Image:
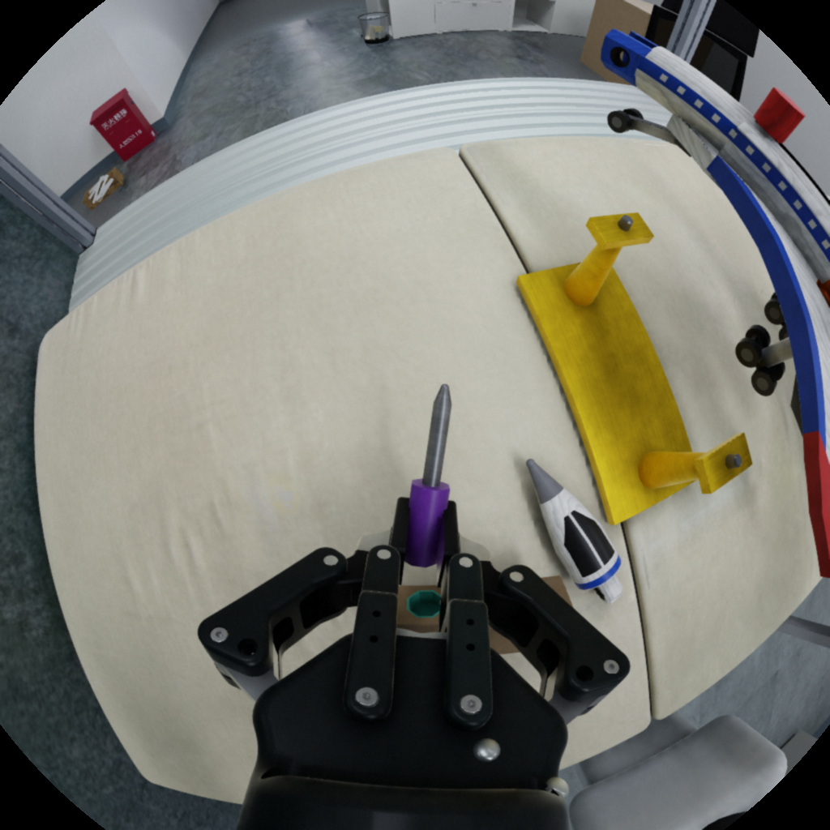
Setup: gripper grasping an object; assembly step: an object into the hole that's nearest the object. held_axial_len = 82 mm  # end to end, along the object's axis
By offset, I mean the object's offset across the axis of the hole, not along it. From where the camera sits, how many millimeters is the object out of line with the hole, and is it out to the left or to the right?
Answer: 2.0 mm, to the left
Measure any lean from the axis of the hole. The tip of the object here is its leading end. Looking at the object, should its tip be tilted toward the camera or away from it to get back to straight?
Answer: away
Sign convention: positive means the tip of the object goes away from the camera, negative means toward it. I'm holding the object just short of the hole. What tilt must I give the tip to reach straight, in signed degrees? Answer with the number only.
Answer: 14
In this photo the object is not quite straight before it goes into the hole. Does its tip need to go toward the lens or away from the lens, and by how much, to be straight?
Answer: Away from the lens, 14°
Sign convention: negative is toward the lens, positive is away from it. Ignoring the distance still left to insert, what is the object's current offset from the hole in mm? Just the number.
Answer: -2.4
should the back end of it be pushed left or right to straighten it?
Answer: left
